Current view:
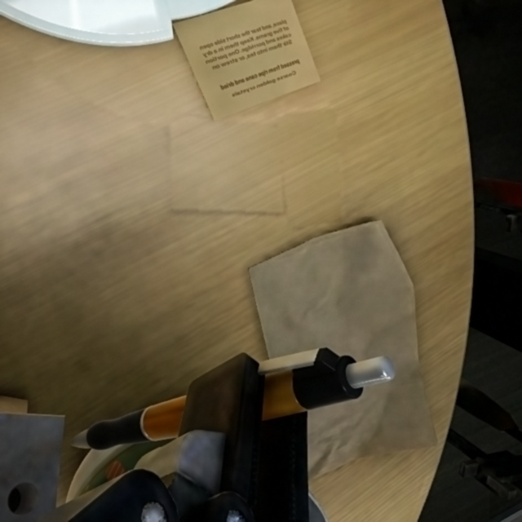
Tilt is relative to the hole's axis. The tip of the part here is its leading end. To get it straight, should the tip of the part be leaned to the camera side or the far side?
Lean it 5° to the far side.

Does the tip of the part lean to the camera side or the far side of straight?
It leans to the camera side, by 5°.

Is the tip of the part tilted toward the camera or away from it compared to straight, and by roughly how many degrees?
Toward the camera, 5°

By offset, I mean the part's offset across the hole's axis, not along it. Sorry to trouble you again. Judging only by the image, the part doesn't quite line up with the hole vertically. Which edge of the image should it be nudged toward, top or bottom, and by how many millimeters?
Bottom, 15.7 mm

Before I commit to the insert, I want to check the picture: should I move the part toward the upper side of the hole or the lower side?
Move it toward the lower side in the picture.

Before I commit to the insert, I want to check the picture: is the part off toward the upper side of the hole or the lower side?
It's off toward the upper side in the picture.

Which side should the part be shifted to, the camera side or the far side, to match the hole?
The camera side, 19.0 mm.
